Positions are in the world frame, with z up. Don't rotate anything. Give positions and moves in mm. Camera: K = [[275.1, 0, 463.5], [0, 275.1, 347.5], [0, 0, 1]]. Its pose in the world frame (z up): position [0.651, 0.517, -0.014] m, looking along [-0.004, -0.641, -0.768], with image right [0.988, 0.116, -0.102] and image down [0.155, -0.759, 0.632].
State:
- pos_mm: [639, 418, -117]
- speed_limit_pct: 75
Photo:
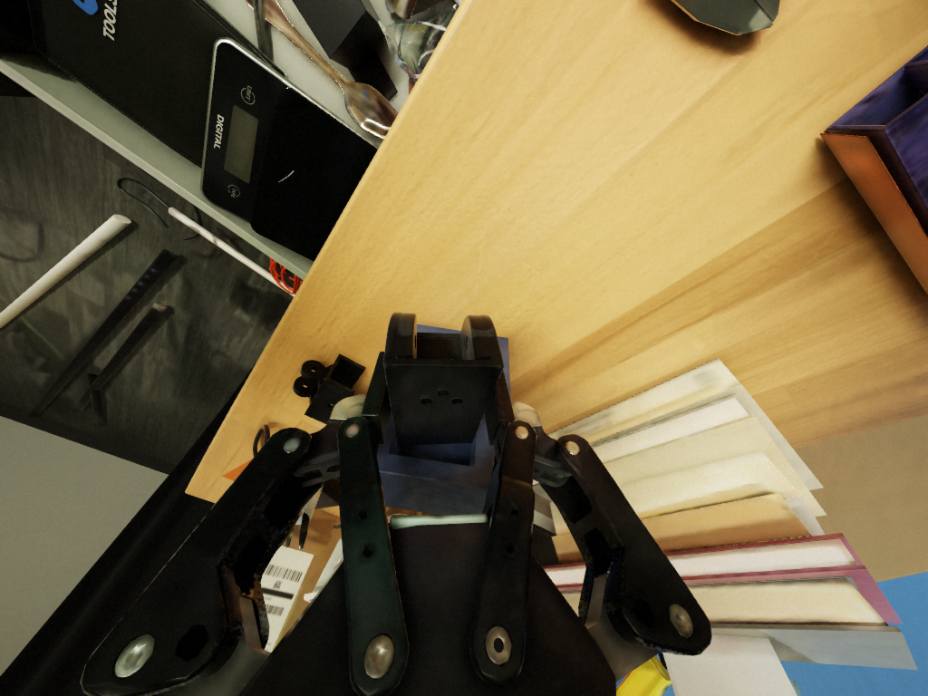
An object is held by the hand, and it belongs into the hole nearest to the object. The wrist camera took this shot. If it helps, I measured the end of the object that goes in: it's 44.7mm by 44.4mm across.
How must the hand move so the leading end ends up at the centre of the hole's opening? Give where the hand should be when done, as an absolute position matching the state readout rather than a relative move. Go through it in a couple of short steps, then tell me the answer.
Now at [639, 418, -117]
Move by [3, -6, 5]
x: 639 + 3 = 642
y: 418 - 6 = 412
z: -117 + 5 = -112
Answer: [642, 412, -112]
